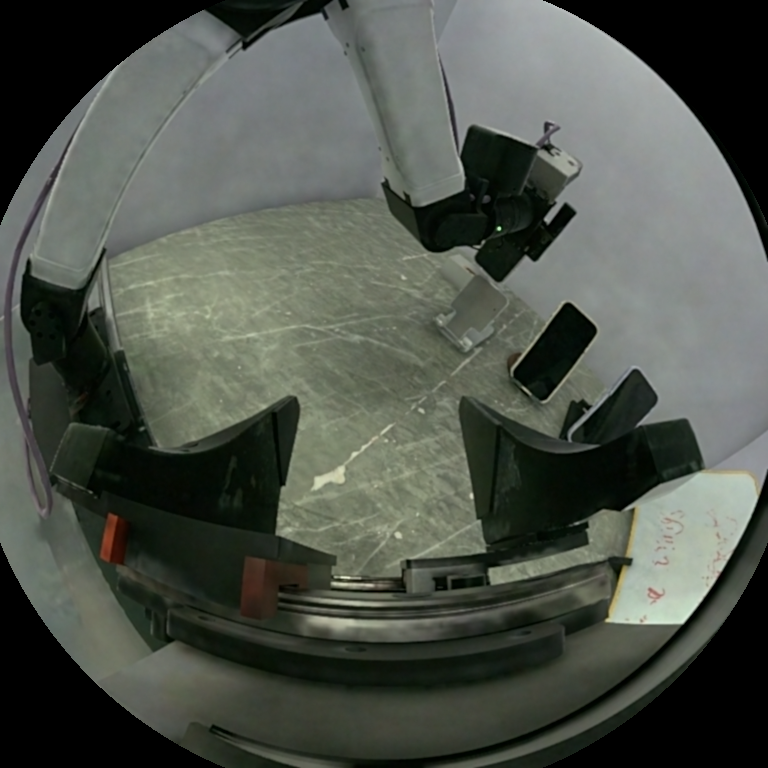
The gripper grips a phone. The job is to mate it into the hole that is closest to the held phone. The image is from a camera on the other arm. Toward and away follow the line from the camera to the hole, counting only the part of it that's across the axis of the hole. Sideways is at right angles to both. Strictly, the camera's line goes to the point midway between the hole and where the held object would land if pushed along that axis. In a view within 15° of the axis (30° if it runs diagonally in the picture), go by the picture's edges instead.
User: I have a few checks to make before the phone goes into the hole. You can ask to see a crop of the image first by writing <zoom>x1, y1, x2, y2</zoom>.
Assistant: <zoom>430, 230, 530, 330</zoom>
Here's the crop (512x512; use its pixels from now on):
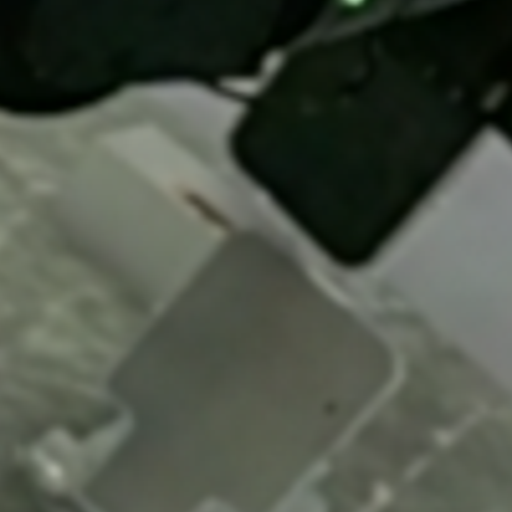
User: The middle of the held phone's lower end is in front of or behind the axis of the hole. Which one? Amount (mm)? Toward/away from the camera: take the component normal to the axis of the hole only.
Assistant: Hard to tell from this view: probably between 2.0 mm in front and 18.0 mm behind. A closer look or another angle would help.
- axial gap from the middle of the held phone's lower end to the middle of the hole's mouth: 15.9 mm
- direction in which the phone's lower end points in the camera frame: [-0.37, 0.48, 0.80]
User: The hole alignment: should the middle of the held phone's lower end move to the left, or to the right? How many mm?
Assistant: 2.3 mm right
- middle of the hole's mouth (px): (265, 259)
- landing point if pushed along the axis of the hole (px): (261, 253)
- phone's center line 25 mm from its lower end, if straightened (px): (318, 166)
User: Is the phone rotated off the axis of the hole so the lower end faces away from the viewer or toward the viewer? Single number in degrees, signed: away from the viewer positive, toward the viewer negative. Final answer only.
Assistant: 1
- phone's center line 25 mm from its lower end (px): (323, 170)
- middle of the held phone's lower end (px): (283, 220)
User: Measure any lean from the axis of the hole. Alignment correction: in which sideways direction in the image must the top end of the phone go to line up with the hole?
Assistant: Left
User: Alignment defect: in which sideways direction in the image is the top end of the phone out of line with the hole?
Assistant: Right
